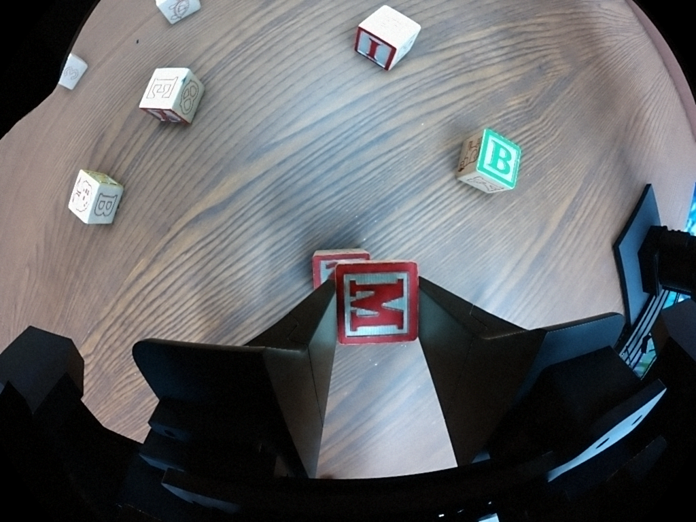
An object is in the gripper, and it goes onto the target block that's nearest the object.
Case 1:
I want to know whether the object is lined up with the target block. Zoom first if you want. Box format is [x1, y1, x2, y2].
[310, 210, 480, 380]
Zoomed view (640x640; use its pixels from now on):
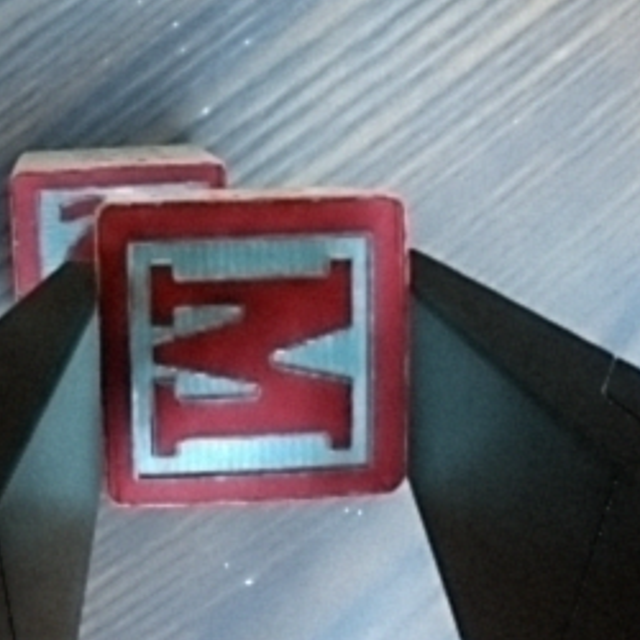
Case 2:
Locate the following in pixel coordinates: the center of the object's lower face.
[230, 310]
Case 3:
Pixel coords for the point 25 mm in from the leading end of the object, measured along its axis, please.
[251, 345]
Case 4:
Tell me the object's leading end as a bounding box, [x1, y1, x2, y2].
[105, 185, 349, 431]
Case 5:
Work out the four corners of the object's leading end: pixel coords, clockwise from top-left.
[105, 192], [347, 185], [349, 421], [113, 431]
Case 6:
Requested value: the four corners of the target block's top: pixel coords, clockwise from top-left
[7, 169], [228, 158], [234, 370], [21, 383]
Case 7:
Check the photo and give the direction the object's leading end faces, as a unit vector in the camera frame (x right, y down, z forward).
[0.00, -0.03, 1.00]
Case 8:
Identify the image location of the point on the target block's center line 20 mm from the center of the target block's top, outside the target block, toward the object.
[133, 306]
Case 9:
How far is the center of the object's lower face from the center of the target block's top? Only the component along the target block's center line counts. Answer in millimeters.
Hard to tell when looking along the axis: roughly 9 to 24 mm. A look from the side would help.
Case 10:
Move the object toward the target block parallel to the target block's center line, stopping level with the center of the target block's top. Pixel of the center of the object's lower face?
[212, 283]
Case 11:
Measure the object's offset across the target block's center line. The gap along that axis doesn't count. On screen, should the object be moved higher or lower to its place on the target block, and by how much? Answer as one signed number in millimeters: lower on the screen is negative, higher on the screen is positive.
+1.7 mm
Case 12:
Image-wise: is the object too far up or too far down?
Too far down
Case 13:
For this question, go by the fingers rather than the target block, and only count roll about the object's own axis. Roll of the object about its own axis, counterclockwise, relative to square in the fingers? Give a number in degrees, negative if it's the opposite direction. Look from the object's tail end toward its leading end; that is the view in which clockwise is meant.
0
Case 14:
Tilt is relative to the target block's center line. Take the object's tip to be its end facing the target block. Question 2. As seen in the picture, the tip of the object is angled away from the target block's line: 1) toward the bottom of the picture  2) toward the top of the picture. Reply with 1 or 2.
1
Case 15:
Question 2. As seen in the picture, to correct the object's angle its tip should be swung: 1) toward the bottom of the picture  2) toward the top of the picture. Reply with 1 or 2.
2
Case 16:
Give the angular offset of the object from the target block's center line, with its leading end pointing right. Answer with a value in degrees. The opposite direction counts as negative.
4
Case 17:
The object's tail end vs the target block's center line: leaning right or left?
Left
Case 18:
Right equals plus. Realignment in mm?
-12.4 mm
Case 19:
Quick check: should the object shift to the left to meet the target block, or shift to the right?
It should shift to the left.
